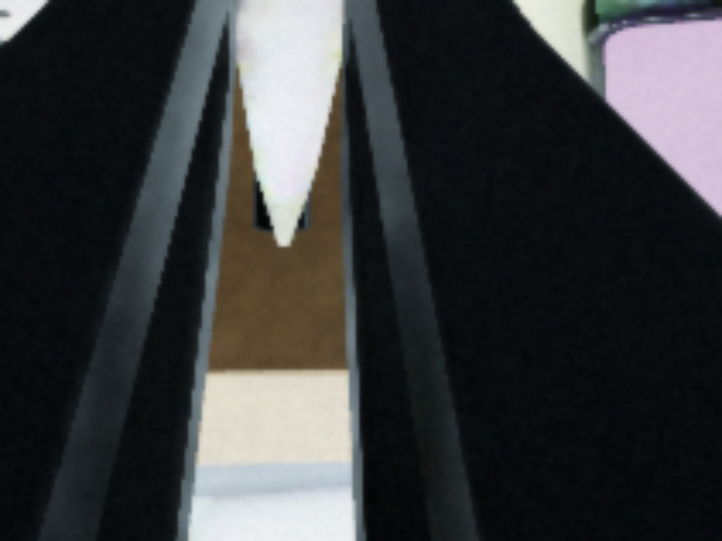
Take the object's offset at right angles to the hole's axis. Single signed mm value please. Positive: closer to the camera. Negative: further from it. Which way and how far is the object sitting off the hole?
8
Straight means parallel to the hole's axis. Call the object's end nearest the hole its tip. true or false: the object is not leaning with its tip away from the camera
false
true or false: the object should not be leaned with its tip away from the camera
true
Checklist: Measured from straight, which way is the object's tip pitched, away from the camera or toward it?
The tip is pitched 9° away from the camera.
